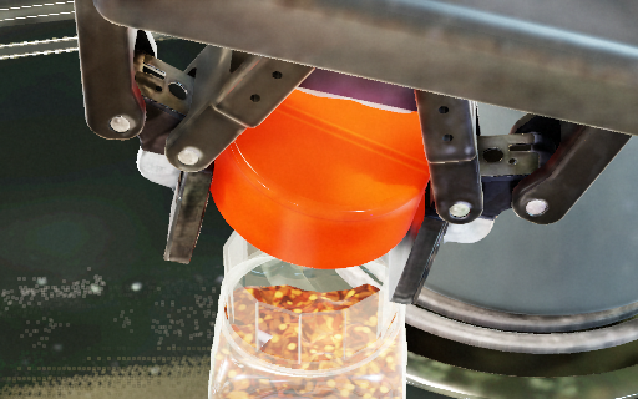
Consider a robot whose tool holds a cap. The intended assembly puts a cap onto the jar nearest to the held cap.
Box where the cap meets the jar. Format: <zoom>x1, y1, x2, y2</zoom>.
<zoom>110, 0, 500, 390</zoom>
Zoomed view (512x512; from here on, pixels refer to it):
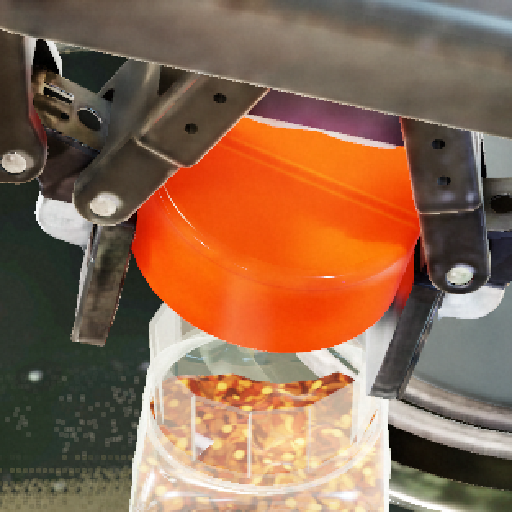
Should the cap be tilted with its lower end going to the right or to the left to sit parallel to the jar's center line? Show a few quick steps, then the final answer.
Lower end at x=266, y=242
20 mm back along its center line: x=288, y=176
If it were straight, that would be at x=268, y=163
The difference has a component of 21.0 px to the right
At about 5.12 px/mm, that's 21.0 / 5.12 = 4.1 mm
Its back end leans asin(4.1 / 20) = 12° that way, so its lower end points to the left
Final answer: Right
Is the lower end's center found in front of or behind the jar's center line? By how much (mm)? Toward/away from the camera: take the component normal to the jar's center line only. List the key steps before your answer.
Lower end at x=266, y=242, jar at x=264, y=334
Gap along the axis ≈ 33.1 mm
Pushed straight on, it lands at x=265, y=360
Its miss has a component of 26.4 px toward the viewer
Scale that way ≈ 3.18 px/mm
Offset = 26.4 / 3.18 = 8.3 mm
Final answer: 8.3 mm in front
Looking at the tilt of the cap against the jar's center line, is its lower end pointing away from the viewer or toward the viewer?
Away
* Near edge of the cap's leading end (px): x=260, y=351
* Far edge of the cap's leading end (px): x=272, y=141
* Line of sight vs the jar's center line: 47 deg
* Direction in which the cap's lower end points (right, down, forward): [-0.22, 0.63, 0.74]
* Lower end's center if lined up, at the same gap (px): x=266, y=216
